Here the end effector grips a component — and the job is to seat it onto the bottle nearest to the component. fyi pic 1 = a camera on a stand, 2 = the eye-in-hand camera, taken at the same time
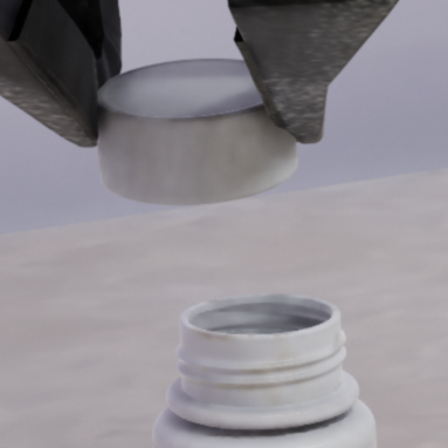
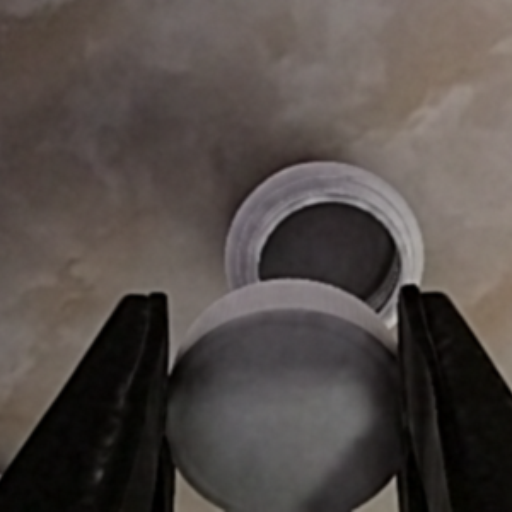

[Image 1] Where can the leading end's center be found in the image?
(198, 170)
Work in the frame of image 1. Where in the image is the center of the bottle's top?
(259, 314)
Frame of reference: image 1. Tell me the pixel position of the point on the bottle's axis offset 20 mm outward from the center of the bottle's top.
(255, 184)
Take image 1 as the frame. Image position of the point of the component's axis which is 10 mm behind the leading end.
(193, 105)
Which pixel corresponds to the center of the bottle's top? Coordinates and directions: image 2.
(330, 271)
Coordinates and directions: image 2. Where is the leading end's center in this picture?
(288, 384)
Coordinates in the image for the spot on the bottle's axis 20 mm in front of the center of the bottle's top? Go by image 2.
(338, 289)
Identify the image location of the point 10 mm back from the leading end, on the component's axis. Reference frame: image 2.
(288, 415)
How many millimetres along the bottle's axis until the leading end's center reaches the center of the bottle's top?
24.8 mm
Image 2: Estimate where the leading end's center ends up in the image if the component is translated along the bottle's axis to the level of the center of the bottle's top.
(288, 345)
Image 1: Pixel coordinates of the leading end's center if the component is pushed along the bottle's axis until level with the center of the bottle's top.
(205, 335)
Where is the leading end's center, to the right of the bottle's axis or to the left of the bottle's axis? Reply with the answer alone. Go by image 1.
Left
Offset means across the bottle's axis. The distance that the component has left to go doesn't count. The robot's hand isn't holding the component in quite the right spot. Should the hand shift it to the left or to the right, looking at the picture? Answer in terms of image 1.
It should shift it to the right.
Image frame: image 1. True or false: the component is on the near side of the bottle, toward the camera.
True
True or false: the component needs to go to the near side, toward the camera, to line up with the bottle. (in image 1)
False
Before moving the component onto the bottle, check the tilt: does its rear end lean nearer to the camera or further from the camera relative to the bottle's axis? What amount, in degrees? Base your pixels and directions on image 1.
Nearer, 7°
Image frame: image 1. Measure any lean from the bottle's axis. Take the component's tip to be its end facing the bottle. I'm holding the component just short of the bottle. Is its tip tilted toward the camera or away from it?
Away from the camera.
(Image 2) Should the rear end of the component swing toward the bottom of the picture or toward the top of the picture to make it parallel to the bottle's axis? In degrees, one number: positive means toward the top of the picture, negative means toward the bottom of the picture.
7
